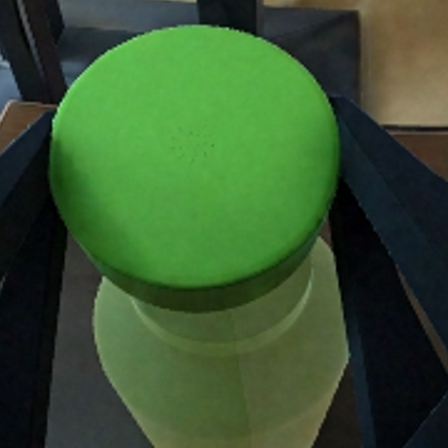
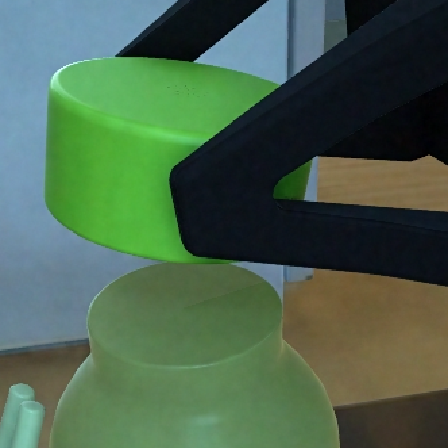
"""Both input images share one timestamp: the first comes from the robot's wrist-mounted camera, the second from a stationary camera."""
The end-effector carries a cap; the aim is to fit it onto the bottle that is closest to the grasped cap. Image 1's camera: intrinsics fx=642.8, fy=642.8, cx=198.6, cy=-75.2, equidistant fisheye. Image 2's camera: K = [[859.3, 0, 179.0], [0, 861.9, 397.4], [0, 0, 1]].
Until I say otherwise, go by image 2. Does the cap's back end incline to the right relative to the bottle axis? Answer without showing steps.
yes
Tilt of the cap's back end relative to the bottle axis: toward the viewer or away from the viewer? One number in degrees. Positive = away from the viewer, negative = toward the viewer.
+4.5
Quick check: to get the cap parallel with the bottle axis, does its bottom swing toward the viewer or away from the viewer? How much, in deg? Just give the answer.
away, 4.5°
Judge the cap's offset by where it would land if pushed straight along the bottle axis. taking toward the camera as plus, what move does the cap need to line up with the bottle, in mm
-3.0 mm
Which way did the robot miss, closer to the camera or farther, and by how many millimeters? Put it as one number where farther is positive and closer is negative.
-3.0 mm
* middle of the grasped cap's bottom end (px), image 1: (198, 190)
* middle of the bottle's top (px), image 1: (217, 254)
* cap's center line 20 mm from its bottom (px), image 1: (193, 147)
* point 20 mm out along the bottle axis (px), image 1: (213, 209)
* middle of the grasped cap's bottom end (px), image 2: (171, 209)
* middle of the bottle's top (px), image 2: (184, 307)
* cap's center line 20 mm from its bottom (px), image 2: (185, 102)
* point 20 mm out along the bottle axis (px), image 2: (178, 221)
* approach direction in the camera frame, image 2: [0.06, 0.78, 0.63]
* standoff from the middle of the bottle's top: 2.41 cm
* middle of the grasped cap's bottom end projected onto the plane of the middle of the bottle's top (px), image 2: (179, 315)
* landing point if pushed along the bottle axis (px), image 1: (205, 248)
